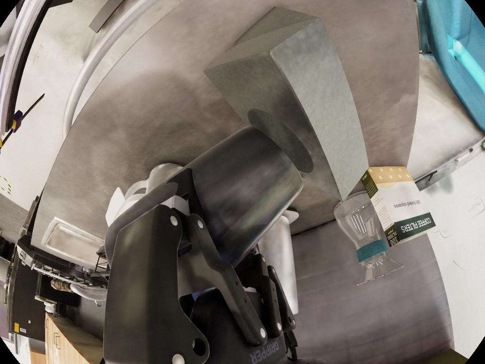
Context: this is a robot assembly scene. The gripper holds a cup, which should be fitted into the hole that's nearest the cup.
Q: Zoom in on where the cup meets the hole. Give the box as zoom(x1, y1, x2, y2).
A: zoom(200, 0, 450, 250)
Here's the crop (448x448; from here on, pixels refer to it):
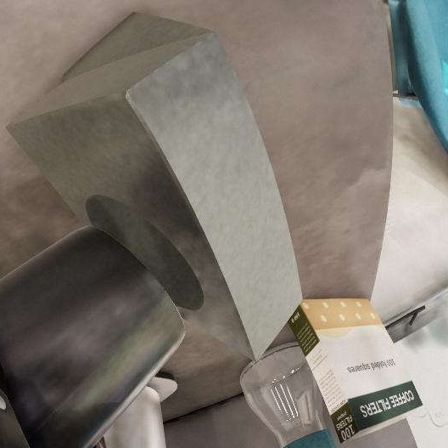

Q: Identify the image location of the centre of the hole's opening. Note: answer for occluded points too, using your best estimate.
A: (142, 255)

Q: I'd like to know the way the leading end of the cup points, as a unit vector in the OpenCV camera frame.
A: [0.74, -0.67, 0.02]

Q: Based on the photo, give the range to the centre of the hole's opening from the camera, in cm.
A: 16.9 cm

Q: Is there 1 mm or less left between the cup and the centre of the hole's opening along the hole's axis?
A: No

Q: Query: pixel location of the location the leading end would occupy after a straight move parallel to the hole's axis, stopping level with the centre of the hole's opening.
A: (162, 252)

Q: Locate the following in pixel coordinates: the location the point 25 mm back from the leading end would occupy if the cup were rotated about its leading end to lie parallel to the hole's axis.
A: (90, 327)

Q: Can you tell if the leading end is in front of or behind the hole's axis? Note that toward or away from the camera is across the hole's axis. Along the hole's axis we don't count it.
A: In front

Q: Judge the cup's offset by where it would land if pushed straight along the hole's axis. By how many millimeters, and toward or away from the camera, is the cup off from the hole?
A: 22 mm toward the camera.

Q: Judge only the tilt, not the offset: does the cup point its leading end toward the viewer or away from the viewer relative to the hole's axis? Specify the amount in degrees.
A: Toward, 1 degree

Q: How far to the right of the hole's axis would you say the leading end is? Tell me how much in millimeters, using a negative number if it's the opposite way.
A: 5

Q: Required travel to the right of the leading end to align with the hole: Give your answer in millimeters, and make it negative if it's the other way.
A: -5

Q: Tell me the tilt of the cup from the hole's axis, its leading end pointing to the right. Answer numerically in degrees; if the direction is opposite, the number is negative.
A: 4

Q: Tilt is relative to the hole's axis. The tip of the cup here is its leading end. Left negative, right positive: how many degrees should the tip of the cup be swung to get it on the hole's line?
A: -4°
